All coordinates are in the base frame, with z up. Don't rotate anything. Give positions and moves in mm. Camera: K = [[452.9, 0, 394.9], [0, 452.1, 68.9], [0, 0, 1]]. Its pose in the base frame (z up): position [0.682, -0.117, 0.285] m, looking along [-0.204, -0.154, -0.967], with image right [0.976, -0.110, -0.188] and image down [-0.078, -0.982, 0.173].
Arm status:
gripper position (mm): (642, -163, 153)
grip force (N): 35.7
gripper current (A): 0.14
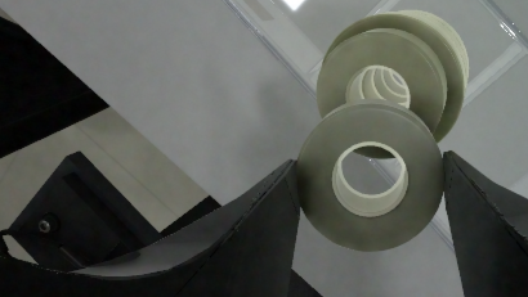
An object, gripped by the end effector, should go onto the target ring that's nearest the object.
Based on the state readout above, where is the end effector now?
(642, -163, 153)
